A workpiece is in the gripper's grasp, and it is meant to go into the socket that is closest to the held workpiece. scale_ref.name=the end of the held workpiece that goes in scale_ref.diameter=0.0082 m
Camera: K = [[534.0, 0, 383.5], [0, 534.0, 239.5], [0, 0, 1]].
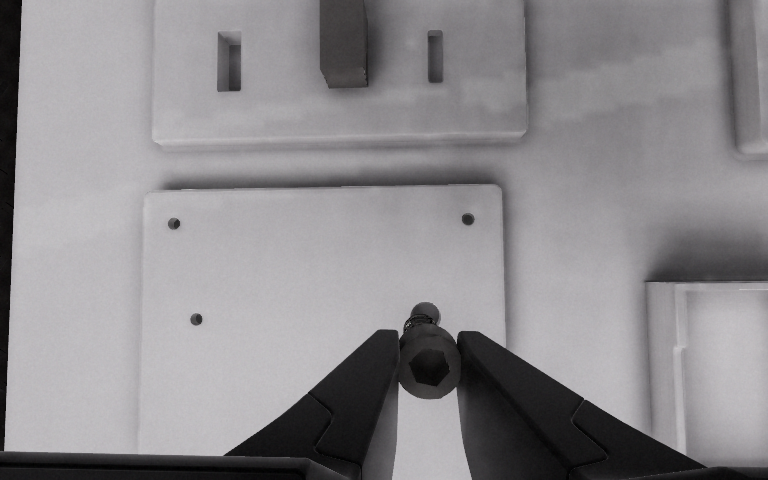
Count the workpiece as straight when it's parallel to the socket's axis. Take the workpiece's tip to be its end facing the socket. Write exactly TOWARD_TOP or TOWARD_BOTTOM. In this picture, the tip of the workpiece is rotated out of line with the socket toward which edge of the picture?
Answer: TOWARD_TOP

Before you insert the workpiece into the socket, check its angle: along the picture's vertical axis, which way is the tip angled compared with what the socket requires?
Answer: Up

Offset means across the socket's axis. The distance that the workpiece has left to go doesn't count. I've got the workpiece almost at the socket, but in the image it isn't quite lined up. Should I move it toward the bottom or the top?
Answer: top

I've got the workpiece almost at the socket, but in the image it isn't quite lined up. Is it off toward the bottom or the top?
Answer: bottom

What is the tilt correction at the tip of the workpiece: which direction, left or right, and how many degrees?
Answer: Right, 3°

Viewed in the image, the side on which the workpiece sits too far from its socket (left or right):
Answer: Left

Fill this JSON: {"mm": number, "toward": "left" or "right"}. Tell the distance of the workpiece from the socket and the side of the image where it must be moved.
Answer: {"mm": 2.0, "toward": "right"}

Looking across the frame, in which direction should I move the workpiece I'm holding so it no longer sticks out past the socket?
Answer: To the right.
